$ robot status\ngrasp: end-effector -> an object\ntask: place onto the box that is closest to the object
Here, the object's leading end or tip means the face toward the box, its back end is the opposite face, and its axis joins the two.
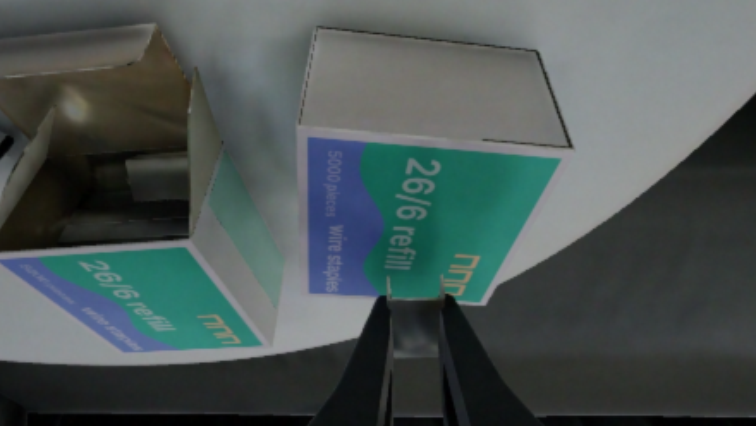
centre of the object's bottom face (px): (415,307)
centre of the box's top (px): (412,237)
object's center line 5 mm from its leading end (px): (415,327)
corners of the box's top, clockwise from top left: (293,125), (579,150), (486,306), (299,296)
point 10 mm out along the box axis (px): (414,275)
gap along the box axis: 10.6 mm
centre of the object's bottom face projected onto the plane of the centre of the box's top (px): (413,268)
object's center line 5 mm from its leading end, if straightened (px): (415,327)
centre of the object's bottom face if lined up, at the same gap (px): (414,278)

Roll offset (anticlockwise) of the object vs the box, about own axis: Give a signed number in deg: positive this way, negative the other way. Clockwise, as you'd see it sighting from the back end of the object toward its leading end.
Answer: 9

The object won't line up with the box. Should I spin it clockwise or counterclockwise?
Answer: Spin it 9° clockwise.

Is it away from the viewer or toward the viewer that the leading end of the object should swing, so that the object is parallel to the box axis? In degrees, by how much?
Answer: toward, 2 degrees

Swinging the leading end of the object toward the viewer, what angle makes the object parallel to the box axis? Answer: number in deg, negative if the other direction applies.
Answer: 2

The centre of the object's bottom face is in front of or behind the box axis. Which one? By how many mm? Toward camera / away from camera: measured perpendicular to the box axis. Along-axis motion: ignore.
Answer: behind, 14.4 mm

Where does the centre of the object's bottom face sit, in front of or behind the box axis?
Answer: behind

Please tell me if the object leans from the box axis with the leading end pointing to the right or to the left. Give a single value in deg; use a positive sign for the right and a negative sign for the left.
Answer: 0

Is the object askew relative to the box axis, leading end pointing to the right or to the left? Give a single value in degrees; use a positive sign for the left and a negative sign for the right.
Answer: 0

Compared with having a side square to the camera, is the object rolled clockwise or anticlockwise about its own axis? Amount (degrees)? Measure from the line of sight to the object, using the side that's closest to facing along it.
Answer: clockwise, 1 degree
